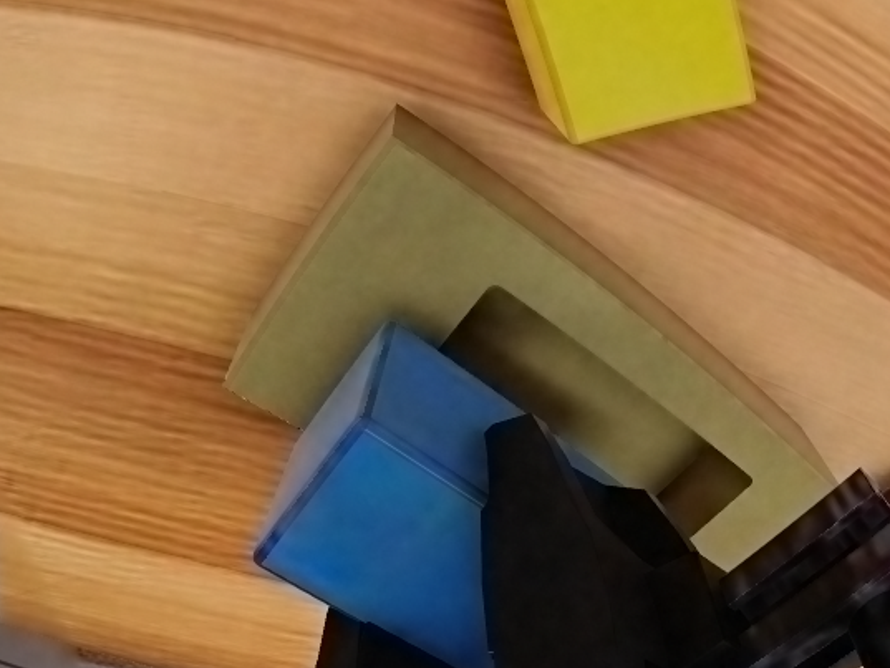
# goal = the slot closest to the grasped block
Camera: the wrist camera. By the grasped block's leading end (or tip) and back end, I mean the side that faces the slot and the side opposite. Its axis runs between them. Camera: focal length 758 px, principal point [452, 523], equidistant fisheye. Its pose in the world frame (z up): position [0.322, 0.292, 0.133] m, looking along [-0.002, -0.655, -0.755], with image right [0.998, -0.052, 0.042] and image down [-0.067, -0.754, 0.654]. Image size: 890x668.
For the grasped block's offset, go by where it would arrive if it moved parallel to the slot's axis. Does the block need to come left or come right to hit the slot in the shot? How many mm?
Right, 15.2 mm
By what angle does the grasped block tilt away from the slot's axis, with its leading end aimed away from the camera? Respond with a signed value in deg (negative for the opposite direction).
3
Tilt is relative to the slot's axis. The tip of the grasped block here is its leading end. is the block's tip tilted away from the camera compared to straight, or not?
yes
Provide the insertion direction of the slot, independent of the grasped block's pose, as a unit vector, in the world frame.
[0.00, 0.00, -1.00]
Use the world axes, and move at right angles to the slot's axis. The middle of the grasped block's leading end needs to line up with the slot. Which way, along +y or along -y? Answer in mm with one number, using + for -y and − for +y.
0.8
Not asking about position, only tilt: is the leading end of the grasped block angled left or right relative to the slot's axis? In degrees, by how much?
5° right
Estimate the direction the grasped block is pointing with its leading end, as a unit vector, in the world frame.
[0.10, -0.03, -0.99]
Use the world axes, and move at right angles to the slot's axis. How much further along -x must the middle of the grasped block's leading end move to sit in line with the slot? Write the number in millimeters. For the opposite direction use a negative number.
-15.7
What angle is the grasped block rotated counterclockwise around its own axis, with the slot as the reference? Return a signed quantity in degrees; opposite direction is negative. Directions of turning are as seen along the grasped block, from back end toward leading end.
0
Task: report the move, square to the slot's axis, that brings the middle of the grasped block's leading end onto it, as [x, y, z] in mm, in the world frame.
[15.7, -0.8, 0.0]
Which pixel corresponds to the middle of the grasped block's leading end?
[494, 485]
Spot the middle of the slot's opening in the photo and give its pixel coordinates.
[580, 453]
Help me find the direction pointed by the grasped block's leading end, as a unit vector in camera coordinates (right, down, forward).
[0.06, -0.63, 0.77]
